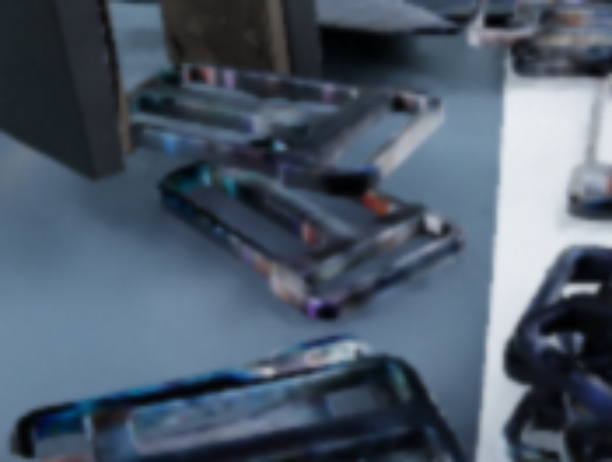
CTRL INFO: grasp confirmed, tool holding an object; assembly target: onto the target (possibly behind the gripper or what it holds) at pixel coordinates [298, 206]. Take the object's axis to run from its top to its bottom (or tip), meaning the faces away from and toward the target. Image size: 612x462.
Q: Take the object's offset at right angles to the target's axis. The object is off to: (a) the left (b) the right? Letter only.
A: a
